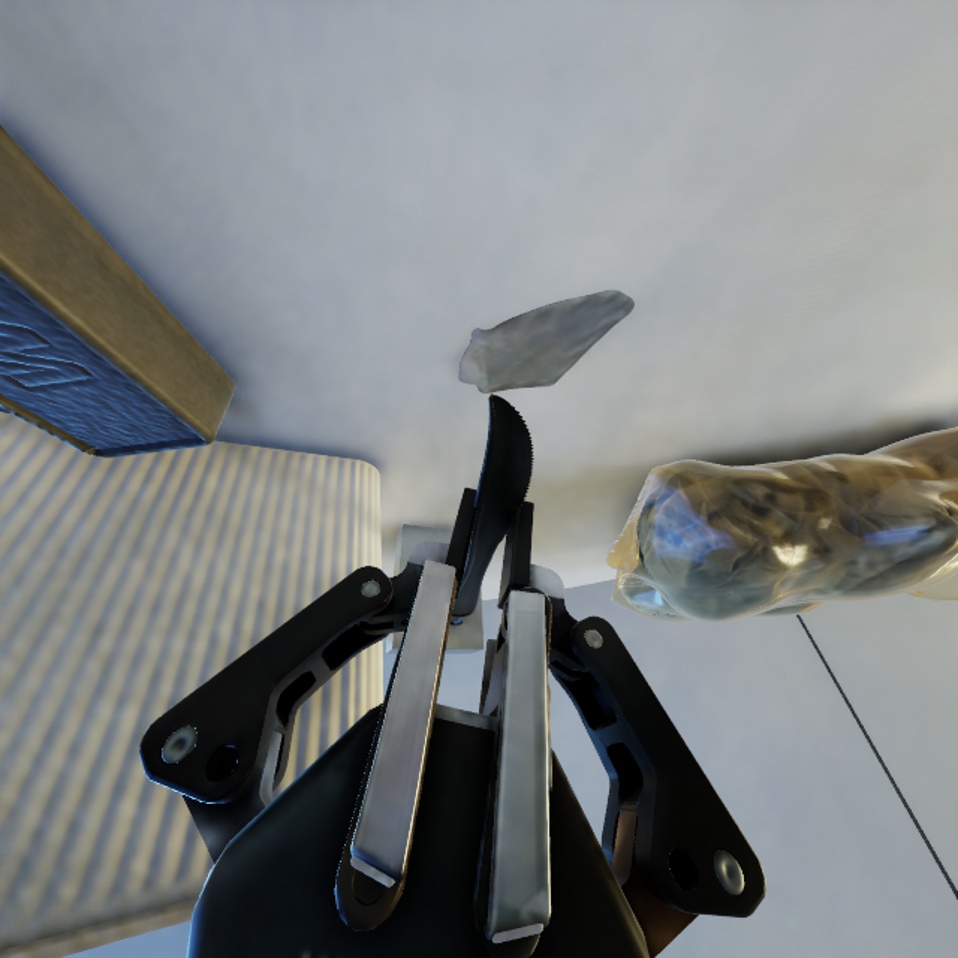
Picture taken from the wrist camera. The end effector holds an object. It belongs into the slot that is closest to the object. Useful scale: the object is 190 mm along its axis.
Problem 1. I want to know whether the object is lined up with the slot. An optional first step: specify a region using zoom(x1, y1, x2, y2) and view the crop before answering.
zoom(390, 530, 540, 680)
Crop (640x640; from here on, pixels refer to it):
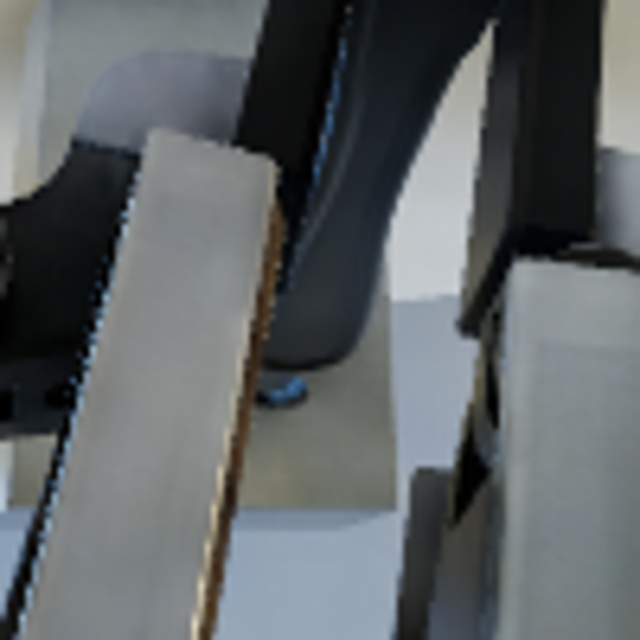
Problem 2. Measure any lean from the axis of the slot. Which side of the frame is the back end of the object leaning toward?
Left
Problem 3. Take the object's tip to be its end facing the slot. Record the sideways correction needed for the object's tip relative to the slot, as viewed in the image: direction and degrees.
Left, 14°
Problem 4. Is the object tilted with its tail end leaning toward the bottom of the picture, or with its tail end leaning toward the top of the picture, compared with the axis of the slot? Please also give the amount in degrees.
Up, 5°
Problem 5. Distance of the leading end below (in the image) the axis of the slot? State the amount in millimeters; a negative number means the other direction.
-2
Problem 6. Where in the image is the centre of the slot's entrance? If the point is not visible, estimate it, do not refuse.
[247, 388]
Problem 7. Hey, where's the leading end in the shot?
[293, 365]
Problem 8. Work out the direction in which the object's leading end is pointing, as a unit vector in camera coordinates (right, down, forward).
[-0.13, 0.62, 0.77]
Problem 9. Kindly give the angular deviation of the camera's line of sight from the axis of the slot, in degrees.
21°
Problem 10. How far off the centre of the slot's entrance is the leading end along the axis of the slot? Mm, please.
Unclear at this size: probably 7 to 35 mm. A closer look would help.
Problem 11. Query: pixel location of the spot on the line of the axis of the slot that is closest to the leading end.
[268, 375]
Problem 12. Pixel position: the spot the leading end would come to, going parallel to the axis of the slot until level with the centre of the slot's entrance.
[272, 378]
